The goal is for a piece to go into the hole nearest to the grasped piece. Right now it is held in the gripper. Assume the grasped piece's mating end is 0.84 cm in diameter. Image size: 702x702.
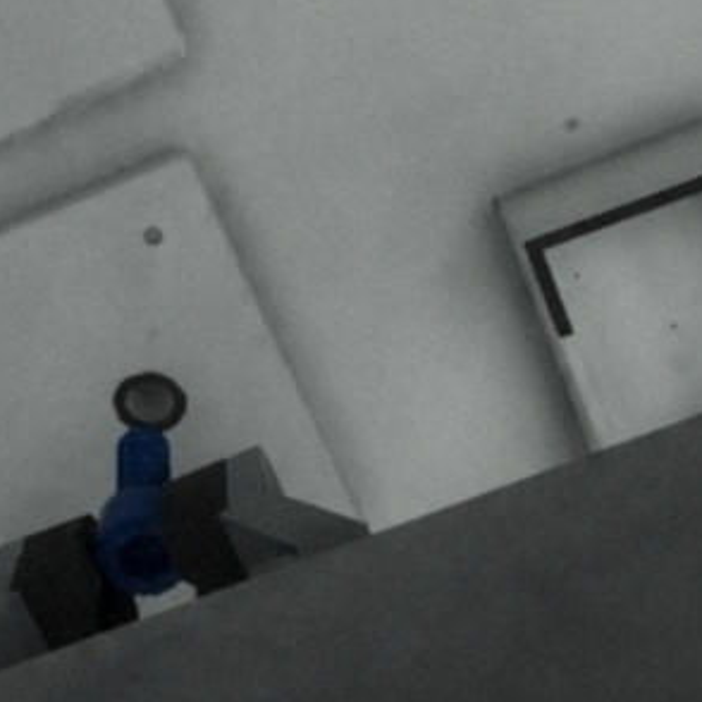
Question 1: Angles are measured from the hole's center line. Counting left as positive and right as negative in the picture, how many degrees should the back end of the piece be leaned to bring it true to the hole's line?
3°
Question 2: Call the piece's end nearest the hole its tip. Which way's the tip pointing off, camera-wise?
Away from the camera.
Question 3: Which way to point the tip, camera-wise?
Toward the camera.
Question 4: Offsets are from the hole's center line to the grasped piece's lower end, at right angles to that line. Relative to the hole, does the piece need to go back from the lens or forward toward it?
Back from the lens, 4.9 mm.
